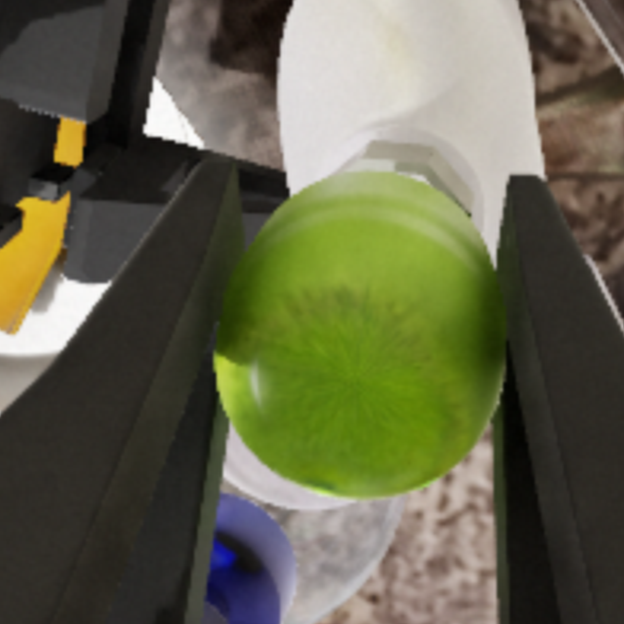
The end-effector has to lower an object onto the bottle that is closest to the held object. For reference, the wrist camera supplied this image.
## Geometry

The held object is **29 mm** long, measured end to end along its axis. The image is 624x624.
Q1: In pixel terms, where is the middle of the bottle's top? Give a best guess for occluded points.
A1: (388, 239)
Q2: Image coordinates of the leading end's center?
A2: (370, 294)
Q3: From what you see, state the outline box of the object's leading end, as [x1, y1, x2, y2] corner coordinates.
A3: [244, 168, 496, 415]
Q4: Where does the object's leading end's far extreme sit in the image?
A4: (328, 408)
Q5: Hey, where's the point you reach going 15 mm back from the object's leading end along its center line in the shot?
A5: (363, 335)
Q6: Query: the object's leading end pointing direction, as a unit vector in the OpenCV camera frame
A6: [0.04, -0.18, 0.98]
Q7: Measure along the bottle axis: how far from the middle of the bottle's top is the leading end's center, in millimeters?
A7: 23.2 mm
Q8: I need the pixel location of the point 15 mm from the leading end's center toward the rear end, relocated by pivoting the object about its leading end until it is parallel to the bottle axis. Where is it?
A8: (351, 343)
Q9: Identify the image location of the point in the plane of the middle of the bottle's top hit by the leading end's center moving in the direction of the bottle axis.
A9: (391, 237)
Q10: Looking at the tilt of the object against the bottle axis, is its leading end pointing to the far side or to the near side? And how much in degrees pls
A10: 4° to the far side
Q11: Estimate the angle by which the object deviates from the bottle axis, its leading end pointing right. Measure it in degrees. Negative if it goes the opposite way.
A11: -3
